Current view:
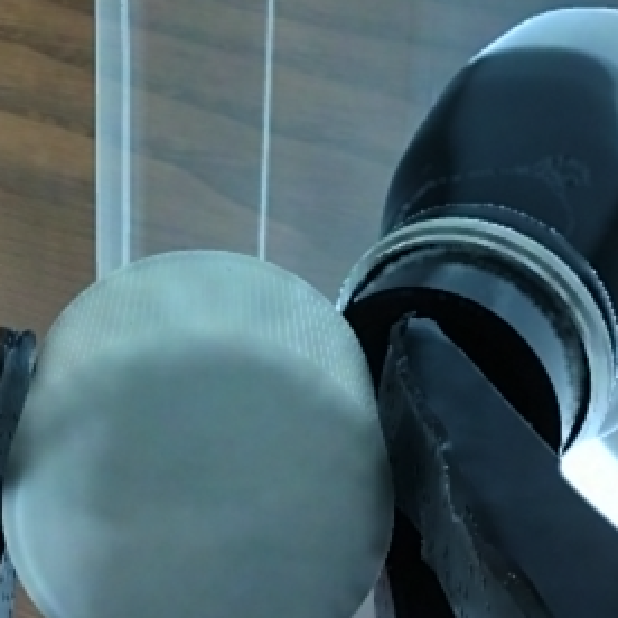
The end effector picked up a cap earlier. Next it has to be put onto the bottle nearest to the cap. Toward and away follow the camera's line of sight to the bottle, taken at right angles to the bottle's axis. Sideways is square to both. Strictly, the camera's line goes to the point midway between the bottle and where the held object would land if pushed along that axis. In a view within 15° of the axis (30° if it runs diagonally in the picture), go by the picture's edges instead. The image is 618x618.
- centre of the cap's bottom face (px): [201, 411]
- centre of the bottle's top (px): [428, 410]
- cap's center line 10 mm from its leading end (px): [199, 477]
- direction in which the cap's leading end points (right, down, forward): [0.00, -0.23, 0.97]
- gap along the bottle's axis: 18.0 mm
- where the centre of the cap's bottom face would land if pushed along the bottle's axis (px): [287, 330]

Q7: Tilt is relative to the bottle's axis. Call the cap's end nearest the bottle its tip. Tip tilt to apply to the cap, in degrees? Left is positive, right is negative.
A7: -23°

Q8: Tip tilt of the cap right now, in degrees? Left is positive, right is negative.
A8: +23°
